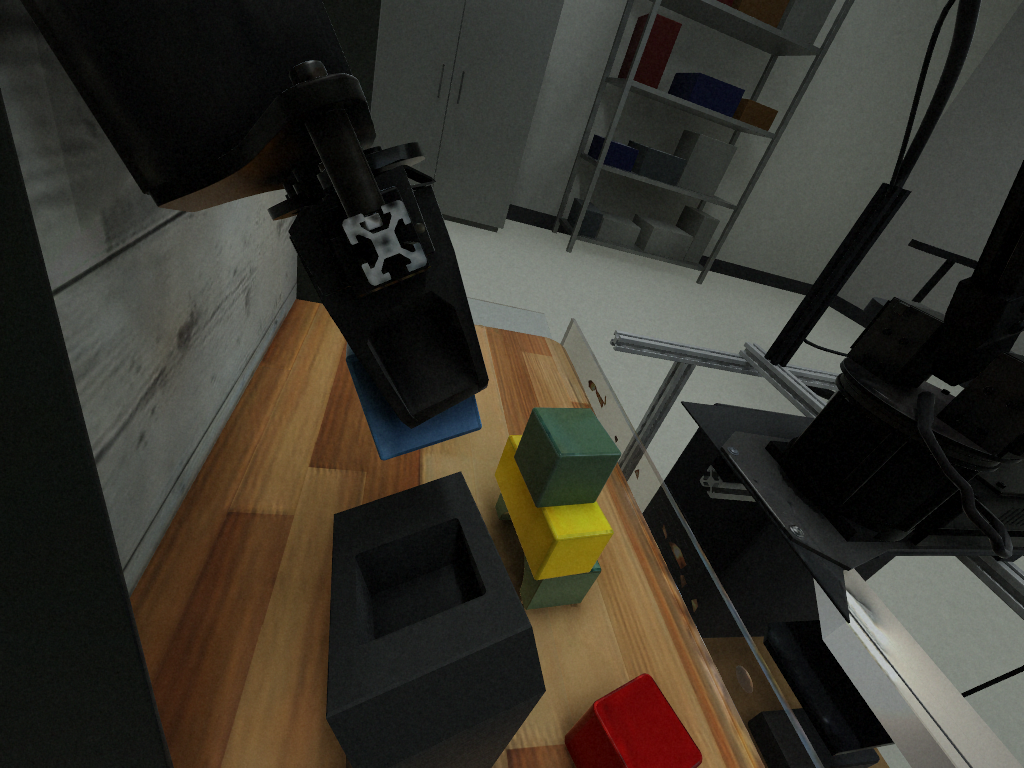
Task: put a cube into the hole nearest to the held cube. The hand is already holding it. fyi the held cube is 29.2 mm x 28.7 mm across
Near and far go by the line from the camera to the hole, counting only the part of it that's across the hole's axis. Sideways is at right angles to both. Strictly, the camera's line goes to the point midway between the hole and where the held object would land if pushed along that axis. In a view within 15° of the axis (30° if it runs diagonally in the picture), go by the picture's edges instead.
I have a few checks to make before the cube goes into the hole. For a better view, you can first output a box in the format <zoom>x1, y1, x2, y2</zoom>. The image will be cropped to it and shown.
<zoom>250, 310, 660, 720</zoom>
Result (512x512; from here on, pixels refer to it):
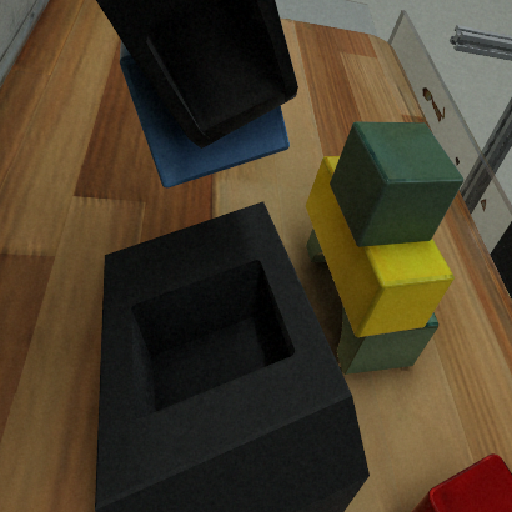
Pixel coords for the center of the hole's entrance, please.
(206, 327)
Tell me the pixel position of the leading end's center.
(219, 144)
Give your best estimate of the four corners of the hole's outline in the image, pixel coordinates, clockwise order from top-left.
(131, 305), (260, 258), (296, 353), (134, 421)
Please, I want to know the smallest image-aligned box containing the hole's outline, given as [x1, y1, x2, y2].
[131, 258, 296, 421]
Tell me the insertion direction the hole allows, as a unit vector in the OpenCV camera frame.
[0.17, 0.90, 0.40]
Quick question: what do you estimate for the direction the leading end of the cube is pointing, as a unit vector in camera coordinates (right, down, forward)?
[0.18, 0.91, 0.38]
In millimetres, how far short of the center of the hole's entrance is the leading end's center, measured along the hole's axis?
37 mm
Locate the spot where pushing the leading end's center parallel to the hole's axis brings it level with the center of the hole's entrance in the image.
(253, 263)
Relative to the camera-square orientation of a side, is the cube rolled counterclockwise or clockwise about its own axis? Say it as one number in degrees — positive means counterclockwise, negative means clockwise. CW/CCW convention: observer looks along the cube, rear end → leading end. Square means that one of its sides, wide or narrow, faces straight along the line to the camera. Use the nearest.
+2
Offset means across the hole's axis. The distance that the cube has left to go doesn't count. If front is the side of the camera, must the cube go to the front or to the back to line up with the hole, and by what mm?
To the front, 16 mm.
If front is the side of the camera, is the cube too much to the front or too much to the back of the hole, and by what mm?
Too much to the back, 16 mm.
